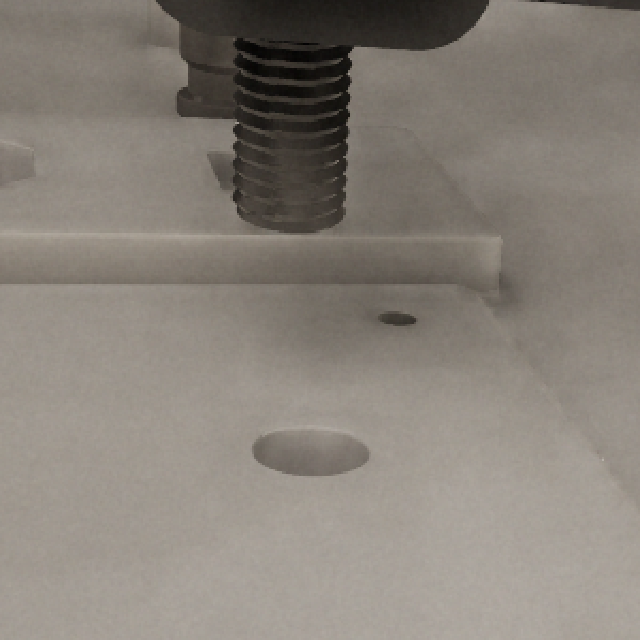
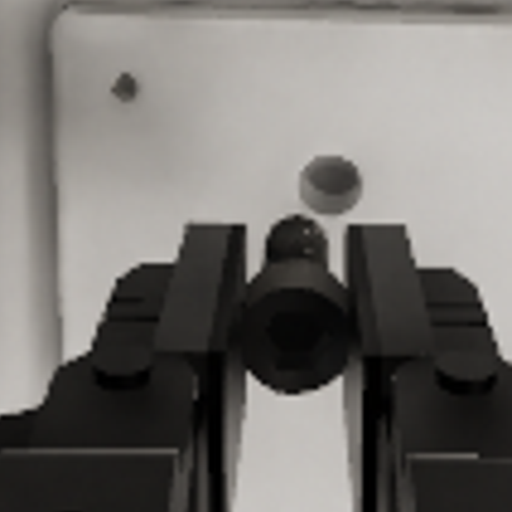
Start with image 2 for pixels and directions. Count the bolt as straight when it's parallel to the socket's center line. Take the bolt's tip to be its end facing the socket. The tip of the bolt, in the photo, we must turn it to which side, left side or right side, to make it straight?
right
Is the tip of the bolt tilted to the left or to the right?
The tip is tilted to the left.
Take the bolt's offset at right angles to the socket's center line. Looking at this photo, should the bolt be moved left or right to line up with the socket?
It should be moved right.
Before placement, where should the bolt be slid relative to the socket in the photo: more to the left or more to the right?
It should be slid more to the right.
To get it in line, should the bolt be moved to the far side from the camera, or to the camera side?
To the camera side, 2.2 mm.
